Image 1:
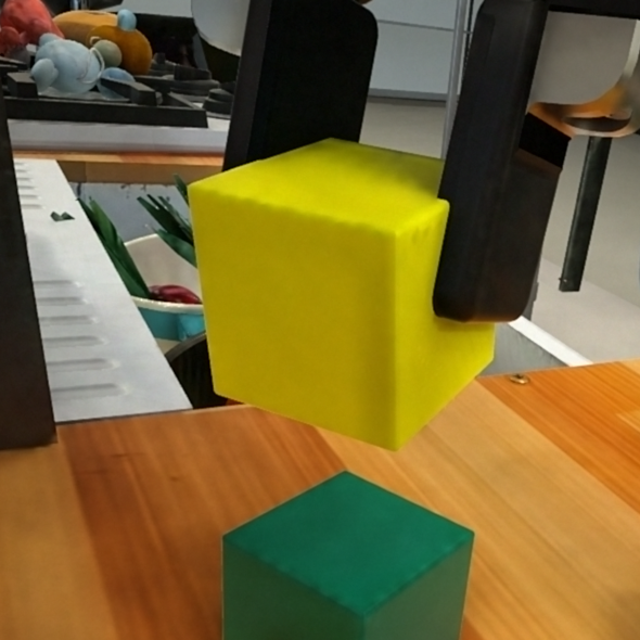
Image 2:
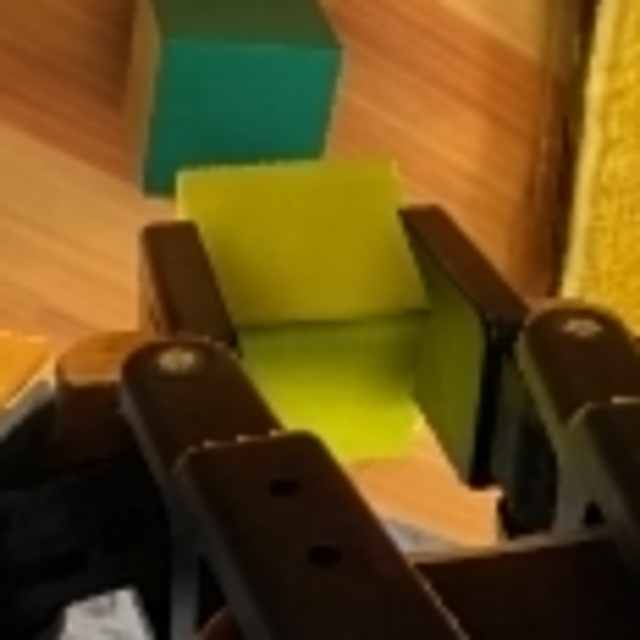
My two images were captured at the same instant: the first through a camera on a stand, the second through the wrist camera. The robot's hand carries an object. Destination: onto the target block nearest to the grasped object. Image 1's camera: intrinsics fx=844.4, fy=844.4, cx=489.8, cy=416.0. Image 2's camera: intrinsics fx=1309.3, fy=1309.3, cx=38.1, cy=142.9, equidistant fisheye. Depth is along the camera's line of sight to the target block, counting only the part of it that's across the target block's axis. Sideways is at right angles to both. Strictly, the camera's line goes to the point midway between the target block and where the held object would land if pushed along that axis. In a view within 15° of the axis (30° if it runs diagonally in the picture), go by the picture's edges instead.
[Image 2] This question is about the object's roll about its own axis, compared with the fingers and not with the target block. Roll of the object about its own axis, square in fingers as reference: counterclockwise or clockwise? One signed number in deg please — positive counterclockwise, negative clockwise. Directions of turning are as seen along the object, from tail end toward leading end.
2

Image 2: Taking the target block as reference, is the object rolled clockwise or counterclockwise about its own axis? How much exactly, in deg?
8° counterclockwise

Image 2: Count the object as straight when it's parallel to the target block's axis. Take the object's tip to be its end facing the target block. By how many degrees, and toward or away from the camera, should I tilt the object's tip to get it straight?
6 degrees, away from the camera.

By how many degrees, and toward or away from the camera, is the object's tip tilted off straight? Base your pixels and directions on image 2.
6 degrees, toward the camera.

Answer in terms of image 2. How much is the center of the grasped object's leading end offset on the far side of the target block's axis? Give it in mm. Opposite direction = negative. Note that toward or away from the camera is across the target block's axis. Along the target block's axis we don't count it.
1.9
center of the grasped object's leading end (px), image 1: (360, 377)
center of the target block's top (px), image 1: (353, 532)
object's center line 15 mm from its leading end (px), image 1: (358, 280)
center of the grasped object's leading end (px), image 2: (280, 239)
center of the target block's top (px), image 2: (242, 125)
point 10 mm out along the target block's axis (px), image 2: (253, 159)
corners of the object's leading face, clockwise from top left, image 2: (178, 168), (391, 153), (369, 302), (176, 318)
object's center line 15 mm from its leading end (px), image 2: (298, 316)
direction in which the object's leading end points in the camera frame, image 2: [-0.03, -0.63, 0.78]
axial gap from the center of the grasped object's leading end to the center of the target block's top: 28.3 mm
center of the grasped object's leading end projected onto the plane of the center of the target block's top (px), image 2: (245, 134)
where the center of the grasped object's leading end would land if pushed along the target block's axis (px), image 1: (349, 538)
